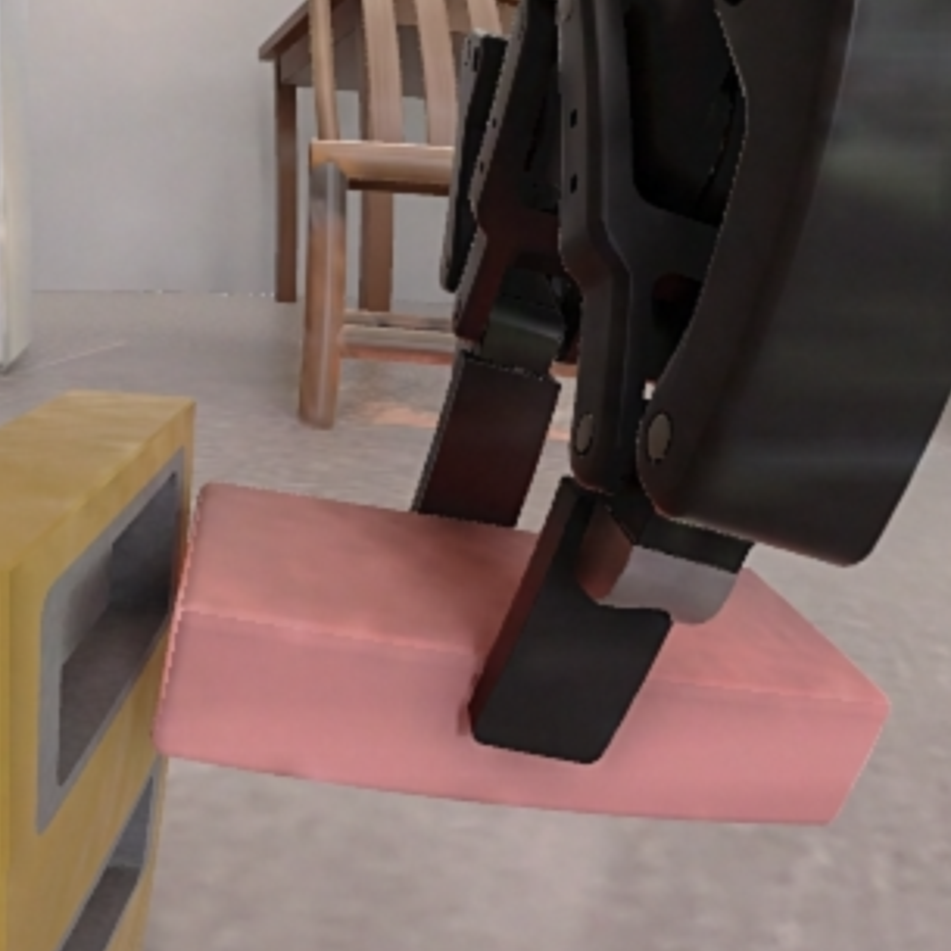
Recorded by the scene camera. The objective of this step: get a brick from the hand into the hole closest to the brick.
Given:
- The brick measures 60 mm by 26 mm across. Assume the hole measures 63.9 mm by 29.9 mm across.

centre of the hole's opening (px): (128, 607)
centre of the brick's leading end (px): (179, 597)
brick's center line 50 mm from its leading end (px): (455, 641)
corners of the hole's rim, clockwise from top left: (177, 467), (168, 612), (56, 795), (62, 598)
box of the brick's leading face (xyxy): [146, 477, 201, 756]
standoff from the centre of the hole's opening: 6.0 mm
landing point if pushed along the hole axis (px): (146, 592)
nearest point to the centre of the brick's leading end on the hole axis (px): (164, 612)
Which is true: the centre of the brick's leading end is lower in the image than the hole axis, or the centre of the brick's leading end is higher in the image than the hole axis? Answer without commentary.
higher
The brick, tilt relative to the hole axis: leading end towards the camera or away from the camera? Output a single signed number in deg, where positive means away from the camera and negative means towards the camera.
-9
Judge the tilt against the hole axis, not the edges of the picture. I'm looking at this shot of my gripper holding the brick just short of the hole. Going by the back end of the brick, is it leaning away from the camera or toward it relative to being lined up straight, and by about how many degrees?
Away from the camera, 9°
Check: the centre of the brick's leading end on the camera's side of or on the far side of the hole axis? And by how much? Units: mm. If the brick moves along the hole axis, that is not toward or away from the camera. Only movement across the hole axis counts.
far side, 11.2 mm
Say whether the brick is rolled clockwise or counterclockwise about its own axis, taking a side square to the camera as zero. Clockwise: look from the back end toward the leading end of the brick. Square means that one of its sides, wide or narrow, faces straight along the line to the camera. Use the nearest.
counterclockwise
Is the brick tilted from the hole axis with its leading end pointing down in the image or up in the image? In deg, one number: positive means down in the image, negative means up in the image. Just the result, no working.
-1
